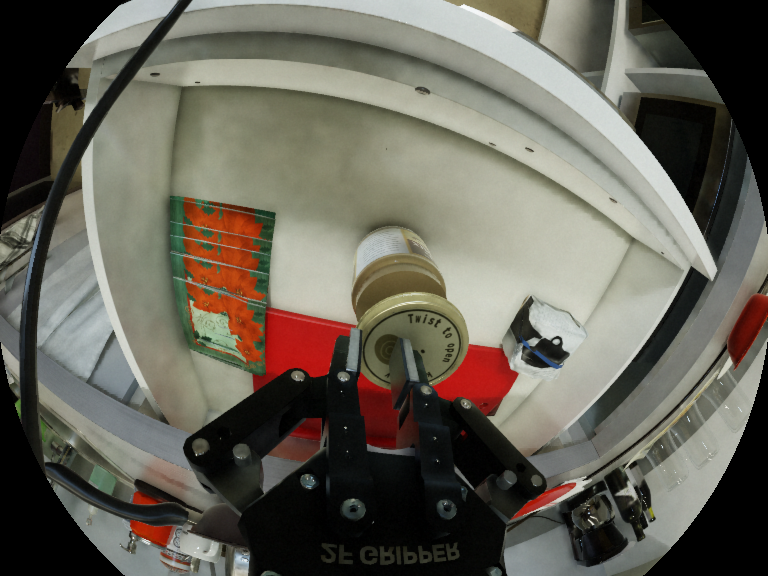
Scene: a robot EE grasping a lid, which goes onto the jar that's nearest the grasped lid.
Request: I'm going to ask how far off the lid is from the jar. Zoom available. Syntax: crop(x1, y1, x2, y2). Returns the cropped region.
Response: crop(320, 240, 500, 420)
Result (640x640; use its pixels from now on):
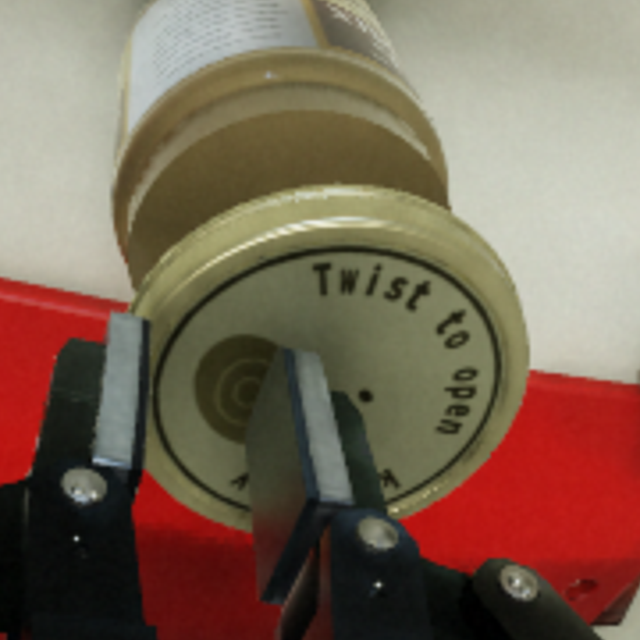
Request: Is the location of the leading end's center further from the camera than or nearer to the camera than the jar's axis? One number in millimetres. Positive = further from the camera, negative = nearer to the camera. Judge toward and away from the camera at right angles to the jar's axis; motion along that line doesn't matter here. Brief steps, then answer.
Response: Leading end at (323, 368), jar at (293, 256)
Gap along the axis ≈ 30.1 mm
Pushed straight on, it lands at (301, 266)
Its miss has a component of 11.2 px further from the camera
Scale that way ≈ 3.94 px/mm
Offset = 11.2 / 3.94 = 2.8 mm
Answer: 2.8
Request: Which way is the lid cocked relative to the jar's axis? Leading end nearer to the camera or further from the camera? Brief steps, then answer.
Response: Leading end at (323, 368)
10 mm back along its center line: (331, 404)
If it were straight, that would be at (332, 408)
The difference has a component of 4.1 px nearer to the camera
At about 4.03 px/mm, that's 4.1 / 4.03 = 1.0 mm
Its back end leans asin(1.0 / 10) = 6° that way, so its leading end points further from the camera
Answer: further
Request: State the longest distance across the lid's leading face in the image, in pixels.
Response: 410
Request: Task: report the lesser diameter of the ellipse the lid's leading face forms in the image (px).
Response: 322
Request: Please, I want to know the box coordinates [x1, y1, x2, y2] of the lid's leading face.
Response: [115, 183, 521, 511]
